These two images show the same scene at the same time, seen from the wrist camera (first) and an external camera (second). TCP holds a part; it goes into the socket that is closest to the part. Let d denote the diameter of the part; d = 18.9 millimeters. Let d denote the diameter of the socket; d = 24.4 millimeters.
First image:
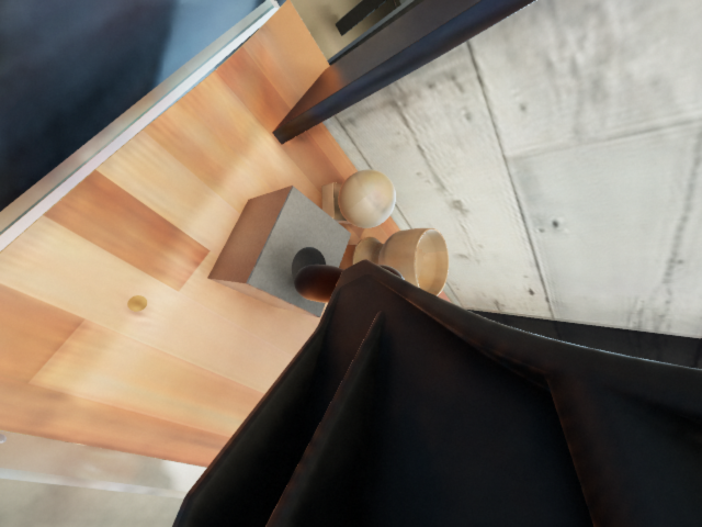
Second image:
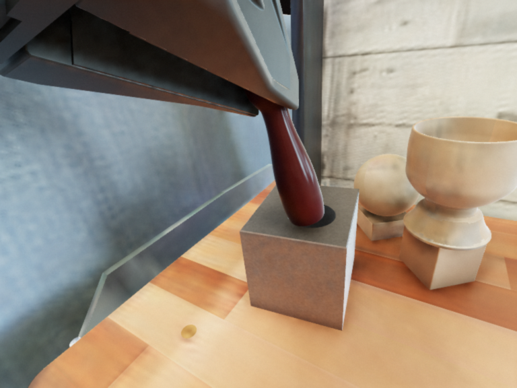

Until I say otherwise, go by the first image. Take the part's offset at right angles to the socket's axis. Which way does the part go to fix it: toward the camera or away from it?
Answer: Away from the camera, 3.1 mm.
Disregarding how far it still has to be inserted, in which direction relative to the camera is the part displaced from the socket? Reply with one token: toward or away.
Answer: toward
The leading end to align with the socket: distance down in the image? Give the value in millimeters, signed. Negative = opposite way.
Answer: -7.4
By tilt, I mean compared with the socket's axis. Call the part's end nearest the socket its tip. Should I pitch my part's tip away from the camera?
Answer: No.
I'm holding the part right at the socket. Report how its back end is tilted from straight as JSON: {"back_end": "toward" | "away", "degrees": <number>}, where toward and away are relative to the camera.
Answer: {"back_end": "toward", "degrees": 13}
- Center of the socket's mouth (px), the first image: x=309, y=268
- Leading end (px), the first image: x=308, y=281
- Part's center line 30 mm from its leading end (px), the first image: x=334, y=284
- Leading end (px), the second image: x=307, y=216
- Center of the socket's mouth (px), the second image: x=311, y=214
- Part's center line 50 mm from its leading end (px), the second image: x=276, y=117
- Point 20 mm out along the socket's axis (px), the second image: x=310, y=178
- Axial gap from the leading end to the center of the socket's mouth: 3.6 mm
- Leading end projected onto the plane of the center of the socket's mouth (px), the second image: x=307, y=222
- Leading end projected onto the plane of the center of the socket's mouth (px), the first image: x=304, y=281
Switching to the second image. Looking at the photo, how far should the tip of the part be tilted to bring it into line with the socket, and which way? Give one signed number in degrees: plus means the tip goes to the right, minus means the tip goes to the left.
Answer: -13°
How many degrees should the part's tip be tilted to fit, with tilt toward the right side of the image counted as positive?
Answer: -13°
